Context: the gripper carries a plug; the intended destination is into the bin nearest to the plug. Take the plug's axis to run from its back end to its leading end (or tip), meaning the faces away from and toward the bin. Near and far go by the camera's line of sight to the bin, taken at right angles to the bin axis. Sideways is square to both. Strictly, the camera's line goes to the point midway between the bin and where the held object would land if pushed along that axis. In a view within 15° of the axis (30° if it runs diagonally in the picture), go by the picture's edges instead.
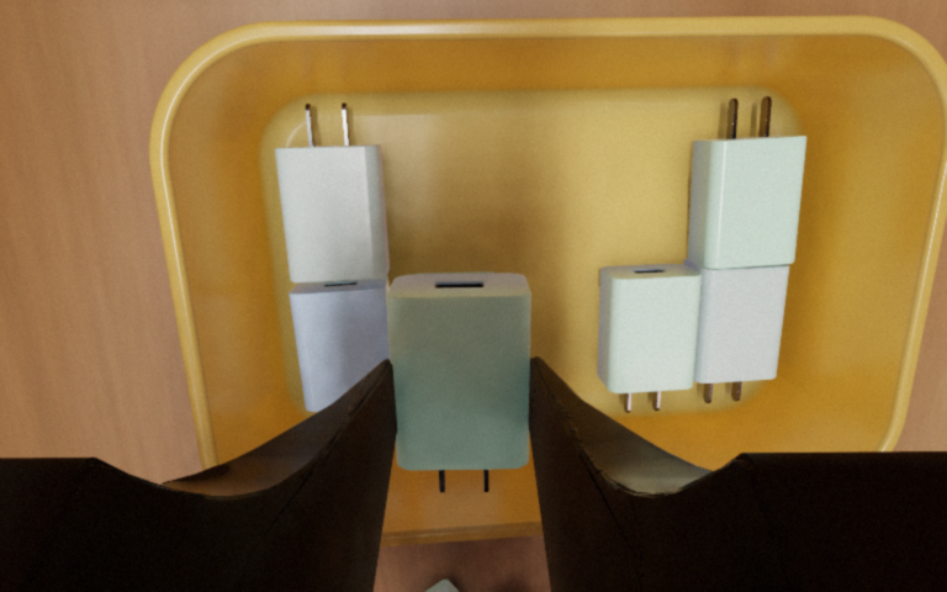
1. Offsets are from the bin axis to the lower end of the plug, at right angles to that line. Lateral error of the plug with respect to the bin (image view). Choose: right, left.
Left

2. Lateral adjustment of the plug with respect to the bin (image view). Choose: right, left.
Right

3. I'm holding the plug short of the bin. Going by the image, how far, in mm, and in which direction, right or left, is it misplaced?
35.5 mm, left

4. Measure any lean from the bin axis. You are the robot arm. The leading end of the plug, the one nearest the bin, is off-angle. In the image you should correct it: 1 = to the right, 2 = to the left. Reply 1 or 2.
2
